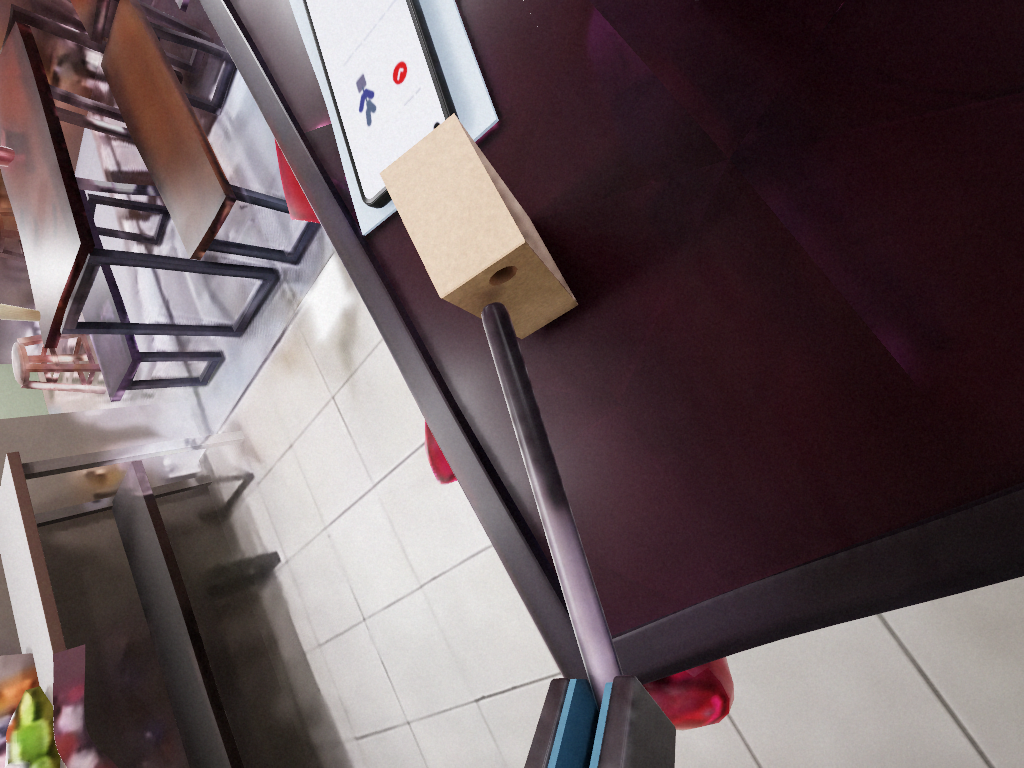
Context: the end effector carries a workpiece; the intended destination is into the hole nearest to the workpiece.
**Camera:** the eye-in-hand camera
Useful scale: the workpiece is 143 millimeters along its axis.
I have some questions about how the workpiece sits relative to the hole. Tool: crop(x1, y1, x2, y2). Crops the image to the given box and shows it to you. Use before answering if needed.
crop(400, 220, 580, 400)
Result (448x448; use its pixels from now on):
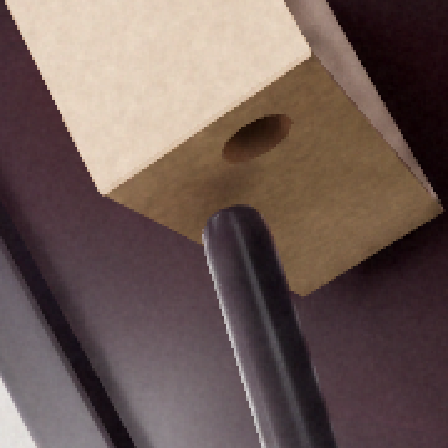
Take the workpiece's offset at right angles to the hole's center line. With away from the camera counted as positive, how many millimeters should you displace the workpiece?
-5.5 mm
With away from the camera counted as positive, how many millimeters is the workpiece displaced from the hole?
5.5 mm
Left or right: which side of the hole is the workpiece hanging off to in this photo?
left
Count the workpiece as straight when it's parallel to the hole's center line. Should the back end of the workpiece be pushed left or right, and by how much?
Right, 9°
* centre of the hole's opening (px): (257, 139)
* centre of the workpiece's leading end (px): (231, 218)
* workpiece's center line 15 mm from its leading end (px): (263, 323)
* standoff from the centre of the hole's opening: 5.4 mm
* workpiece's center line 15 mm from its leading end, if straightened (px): (282, 317)
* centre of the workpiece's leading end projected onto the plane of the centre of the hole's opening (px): (213, 183)
